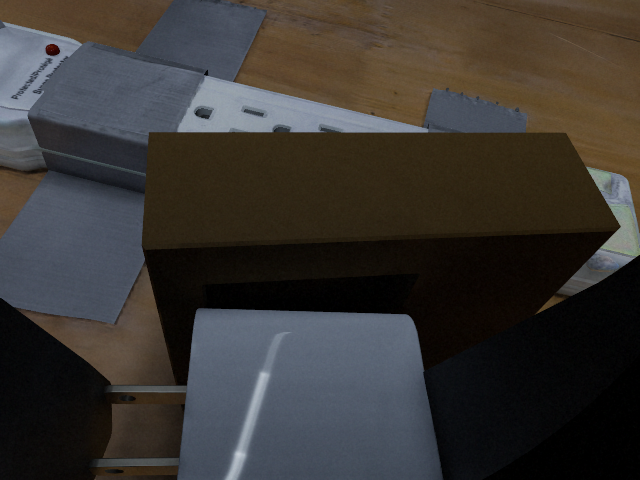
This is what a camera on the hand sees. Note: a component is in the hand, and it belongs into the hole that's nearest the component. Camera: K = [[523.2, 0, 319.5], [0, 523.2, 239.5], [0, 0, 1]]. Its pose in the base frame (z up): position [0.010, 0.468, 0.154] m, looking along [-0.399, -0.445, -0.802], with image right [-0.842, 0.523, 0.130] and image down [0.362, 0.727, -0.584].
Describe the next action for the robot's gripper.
Tilt the component's back end 5.3° right, pivoting on its leading end. Shift the component 2 mm right and 2 mm to the near side. Then slide it straight in.
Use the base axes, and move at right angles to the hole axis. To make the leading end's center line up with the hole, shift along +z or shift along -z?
+z
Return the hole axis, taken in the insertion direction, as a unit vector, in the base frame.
[-0.40, -0.92, 0.00]
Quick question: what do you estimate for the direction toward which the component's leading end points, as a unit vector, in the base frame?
[-0.49, -0.87, -0.01]
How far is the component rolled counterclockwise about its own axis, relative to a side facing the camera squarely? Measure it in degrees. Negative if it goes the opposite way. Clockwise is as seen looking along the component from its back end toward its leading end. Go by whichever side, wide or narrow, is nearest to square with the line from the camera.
-7.3
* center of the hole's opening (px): [307, 313]
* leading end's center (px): [299, 328]
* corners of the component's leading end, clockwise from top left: [197, 301], [407, 308], [383, 350], [201, 346]
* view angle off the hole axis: 63.1°
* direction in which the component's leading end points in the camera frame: [-0.05, -0.80, 0.59]
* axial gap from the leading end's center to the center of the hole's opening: 2 mm
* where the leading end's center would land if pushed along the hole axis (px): [298, 319]
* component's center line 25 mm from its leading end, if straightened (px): [315, 450]
